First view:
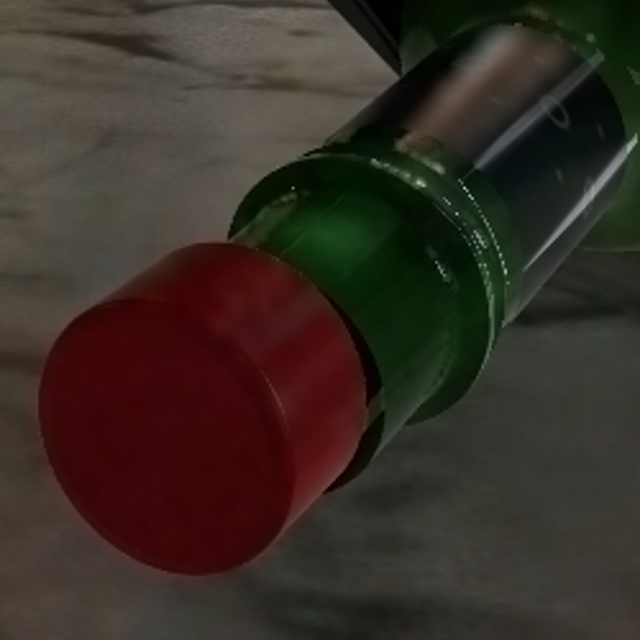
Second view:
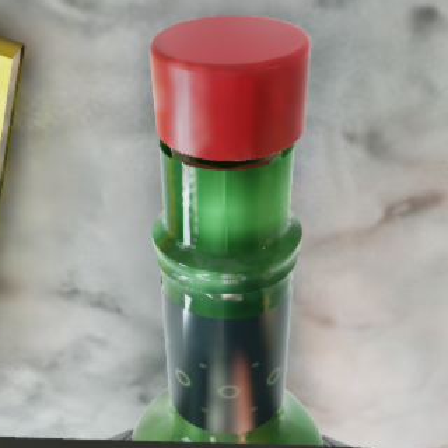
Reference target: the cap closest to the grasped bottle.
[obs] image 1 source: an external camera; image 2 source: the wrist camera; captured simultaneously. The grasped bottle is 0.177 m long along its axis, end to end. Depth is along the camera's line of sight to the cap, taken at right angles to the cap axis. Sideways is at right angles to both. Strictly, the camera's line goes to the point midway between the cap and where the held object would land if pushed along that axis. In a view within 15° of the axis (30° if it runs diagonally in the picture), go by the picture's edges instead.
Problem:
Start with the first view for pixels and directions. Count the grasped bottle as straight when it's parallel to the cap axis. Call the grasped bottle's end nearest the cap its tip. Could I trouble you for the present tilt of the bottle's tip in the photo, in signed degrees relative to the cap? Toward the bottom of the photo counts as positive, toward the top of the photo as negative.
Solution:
+2°

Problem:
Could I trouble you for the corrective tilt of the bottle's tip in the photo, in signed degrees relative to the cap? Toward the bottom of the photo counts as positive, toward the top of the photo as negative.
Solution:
-2°

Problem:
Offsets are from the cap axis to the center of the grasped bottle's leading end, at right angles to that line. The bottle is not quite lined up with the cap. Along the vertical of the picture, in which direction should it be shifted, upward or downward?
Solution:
Upward

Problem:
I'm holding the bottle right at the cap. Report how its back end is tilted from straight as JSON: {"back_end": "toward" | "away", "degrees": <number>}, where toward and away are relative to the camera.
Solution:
{"back_end": "toward", "degrees": 4}
